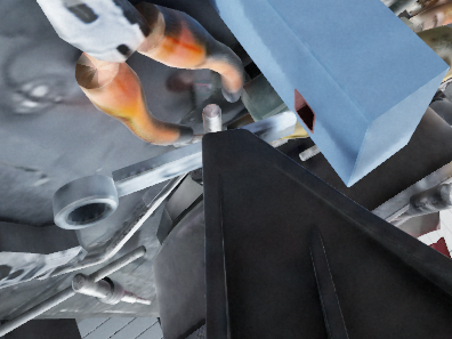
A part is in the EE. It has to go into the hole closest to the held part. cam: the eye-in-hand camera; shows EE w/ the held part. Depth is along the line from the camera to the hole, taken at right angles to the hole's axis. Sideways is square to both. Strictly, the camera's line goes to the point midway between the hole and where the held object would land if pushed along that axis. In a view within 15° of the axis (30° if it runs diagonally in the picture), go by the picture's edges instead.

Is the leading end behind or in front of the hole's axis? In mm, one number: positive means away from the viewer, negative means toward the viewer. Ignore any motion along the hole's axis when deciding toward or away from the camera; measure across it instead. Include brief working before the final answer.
Leading end at [292, 121], hole at [304, 111]
Gap along the axis ≈ 6.7 mm
Pushed straight in, it lands at [310, 109]
Its miss has a component of 6.9 px toward the viewer
Scale that way ≈ 0.88 px/mm
Offset = 6.9 / 0.88 = 7.8 mm
Answer: -7.8

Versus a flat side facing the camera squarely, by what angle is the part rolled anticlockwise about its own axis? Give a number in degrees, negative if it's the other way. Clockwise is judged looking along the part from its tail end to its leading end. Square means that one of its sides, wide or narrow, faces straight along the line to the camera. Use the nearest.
+28

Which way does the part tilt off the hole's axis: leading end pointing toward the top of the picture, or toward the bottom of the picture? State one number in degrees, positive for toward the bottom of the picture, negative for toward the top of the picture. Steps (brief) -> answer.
Leading end at [292, 121]
50 mm back along its center line: [118, 184]
If it were straight, that would be at [134, 224]
The difference has a component of 43.1 px toward the top of the picture
At about 3.95 px/mm, that's 43.1 / 3.95 = 10.9 mm
Its tail end leans asin(10.9 / 50) = 13° that way, so its leading end points toward the bottom of the picture
Answer: +13

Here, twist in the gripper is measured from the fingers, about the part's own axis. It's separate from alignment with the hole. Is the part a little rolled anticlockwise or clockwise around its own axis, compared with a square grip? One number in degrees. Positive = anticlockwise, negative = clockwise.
+1

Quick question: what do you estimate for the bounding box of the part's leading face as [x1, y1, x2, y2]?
[288, 108, 296, 134]

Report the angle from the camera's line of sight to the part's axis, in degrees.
73

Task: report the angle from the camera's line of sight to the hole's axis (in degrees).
75

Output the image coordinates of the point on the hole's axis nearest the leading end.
[286, 123]
